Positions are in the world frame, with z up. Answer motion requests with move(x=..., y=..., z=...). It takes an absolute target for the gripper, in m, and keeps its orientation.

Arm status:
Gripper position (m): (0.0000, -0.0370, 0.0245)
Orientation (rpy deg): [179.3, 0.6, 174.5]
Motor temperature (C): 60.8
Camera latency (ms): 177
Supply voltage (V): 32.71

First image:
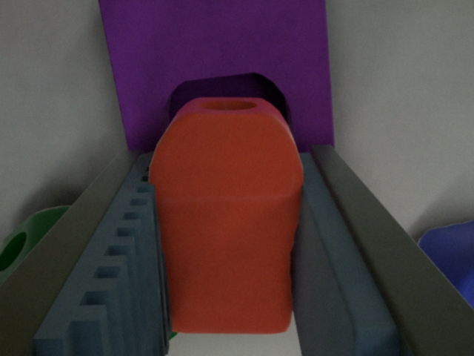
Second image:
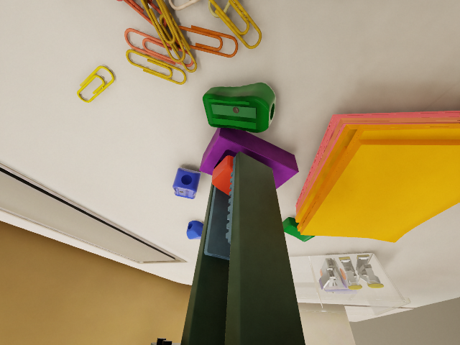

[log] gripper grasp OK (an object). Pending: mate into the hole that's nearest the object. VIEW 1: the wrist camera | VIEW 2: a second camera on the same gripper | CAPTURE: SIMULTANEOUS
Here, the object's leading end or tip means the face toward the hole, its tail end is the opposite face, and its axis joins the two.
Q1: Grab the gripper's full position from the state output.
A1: (0.0000, -0.0370, 0.0245)
